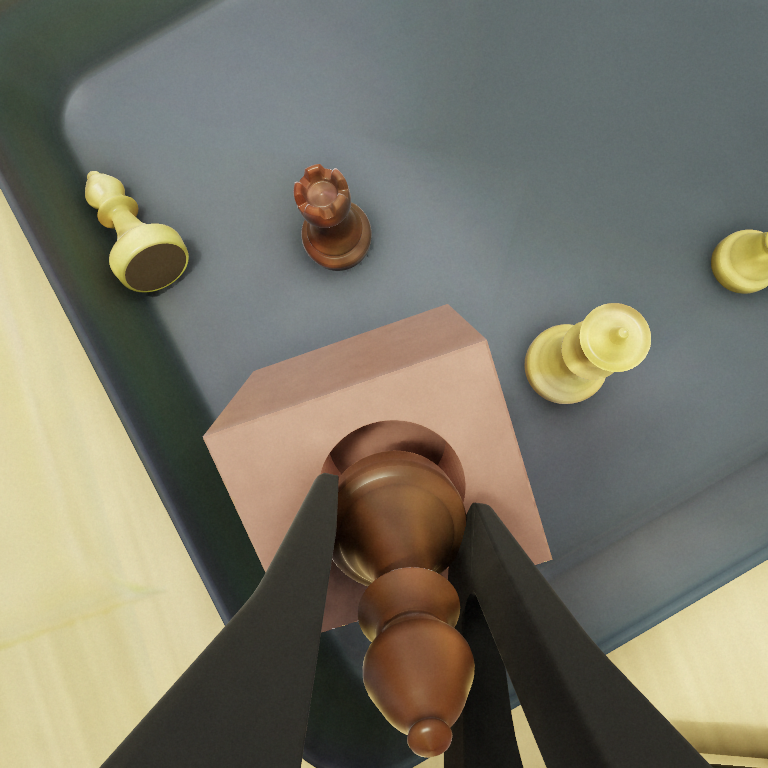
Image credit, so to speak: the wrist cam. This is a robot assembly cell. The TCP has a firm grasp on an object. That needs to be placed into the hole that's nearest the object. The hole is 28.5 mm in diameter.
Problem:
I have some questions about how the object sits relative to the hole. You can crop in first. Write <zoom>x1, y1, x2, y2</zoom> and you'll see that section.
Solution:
<zoom>210, 308, 670, 768</zoom>
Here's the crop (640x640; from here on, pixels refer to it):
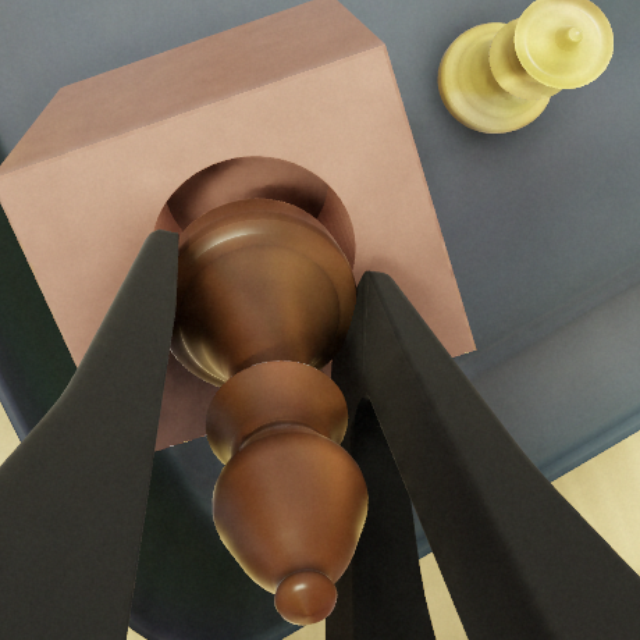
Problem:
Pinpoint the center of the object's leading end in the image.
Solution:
x=253, y=277
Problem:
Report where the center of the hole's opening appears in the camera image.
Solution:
x=253, y=253
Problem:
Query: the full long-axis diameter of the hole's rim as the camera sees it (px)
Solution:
205 px
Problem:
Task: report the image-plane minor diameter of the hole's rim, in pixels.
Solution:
186 px
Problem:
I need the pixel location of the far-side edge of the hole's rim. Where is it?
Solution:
x=262, y=343
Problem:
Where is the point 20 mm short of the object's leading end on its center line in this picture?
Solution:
x=268, y=368
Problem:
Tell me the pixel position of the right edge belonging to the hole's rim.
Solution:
x=355, y=242
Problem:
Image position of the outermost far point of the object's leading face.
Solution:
x=261, y=354
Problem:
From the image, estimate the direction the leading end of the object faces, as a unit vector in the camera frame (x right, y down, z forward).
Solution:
[-0.07, -0.30, 0.95]
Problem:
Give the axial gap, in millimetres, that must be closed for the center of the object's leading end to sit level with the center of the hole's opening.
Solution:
3.3 mm
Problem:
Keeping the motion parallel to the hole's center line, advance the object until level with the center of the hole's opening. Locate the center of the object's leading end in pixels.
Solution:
x=252, y=266
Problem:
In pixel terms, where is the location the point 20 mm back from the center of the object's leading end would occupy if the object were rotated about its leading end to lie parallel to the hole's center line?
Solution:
x=261, y=363
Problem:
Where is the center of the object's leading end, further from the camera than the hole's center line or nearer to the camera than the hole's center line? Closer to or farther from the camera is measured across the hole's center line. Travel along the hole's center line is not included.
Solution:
Further
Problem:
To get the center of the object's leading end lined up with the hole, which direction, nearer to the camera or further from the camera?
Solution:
Nearer
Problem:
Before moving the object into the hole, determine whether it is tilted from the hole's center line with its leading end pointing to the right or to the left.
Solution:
Left
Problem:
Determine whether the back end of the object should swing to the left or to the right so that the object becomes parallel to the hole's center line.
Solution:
Left
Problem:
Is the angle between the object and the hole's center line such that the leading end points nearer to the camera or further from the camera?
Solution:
Nearer
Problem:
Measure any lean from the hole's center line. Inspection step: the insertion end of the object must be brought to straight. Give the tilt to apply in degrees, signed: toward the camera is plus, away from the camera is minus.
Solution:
-2°
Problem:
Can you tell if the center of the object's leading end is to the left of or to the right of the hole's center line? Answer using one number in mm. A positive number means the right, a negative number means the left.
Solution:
-0.3
